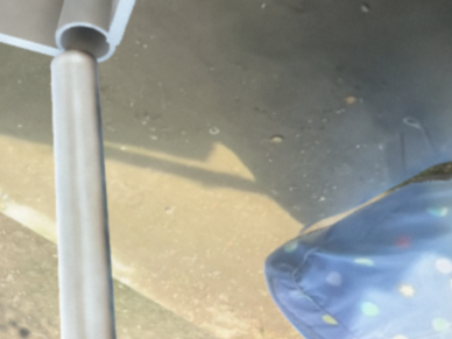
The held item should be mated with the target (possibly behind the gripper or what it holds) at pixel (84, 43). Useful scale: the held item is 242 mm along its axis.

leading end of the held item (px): (74, 64)
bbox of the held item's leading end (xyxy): [50, 48, 97, 78]
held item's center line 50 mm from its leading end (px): (81, 207)
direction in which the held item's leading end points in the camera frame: [-0.02, -0.88, 0.48]
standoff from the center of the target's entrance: 4 mm
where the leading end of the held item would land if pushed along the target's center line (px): (76, 54)

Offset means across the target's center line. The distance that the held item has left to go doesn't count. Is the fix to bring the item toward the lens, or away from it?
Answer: Toward the lens, 6 mm.

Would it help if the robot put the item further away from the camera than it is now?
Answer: No

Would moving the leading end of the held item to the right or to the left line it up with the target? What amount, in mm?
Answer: right, 2 mm
